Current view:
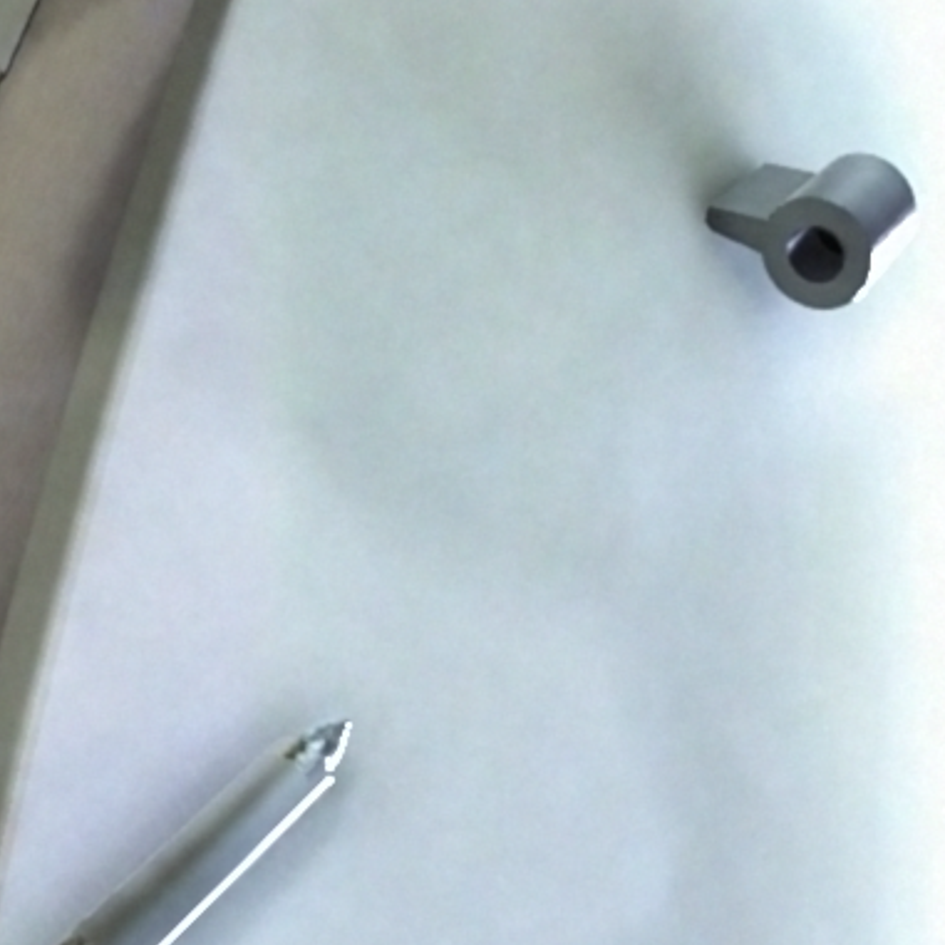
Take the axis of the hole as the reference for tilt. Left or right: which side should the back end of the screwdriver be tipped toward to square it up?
Left

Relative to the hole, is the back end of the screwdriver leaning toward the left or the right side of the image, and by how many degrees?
Toward the right side, 3 degrees

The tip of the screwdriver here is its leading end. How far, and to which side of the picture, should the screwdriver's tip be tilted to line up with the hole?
3° to the right

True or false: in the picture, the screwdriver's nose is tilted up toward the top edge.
False

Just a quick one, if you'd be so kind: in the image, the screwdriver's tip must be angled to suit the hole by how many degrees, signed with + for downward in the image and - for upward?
-5°

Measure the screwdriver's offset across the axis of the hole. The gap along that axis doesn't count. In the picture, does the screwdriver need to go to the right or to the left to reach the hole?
It needs to go to the right.

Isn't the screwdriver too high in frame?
No

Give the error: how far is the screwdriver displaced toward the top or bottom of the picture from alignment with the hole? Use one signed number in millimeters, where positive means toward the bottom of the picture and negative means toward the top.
+6.4 mm

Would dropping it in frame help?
No
